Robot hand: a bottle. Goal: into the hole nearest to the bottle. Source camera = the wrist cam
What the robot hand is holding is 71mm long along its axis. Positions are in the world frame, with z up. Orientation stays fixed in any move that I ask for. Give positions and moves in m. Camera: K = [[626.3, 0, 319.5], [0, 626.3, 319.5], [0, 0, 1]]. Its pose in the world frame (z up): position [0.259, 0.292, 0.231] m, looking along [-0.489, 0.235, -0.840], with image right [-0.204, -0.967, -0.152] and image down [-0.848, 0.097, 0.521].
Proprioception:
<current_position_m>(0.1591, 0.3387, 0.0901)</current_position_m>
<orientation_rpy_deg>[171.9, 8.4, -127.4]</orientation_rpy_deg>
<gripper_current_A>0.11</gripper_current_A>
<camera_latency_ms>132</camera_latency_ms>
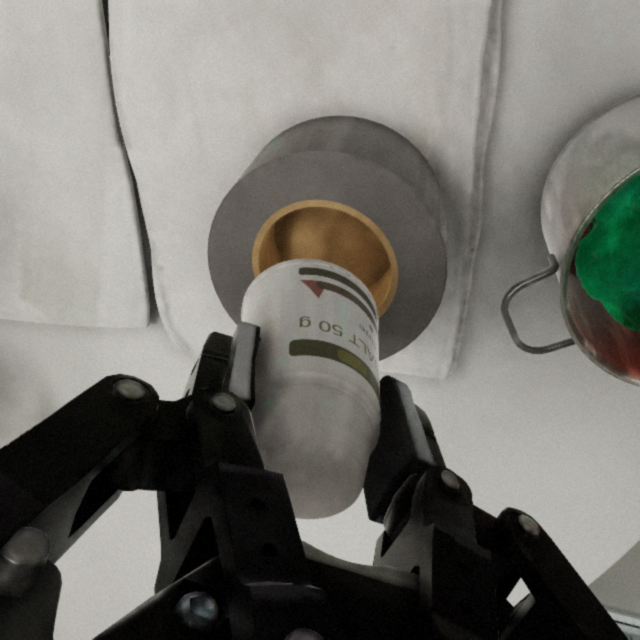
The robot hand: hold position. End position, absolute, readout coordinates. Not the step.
(0.1591, 0.3387, 0.0901)

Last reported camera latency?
132 ms

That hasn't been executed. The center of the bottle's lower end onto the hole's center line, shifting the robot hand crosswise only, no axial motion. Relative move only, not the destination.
(0.0010, -0.0001, 0.0000)
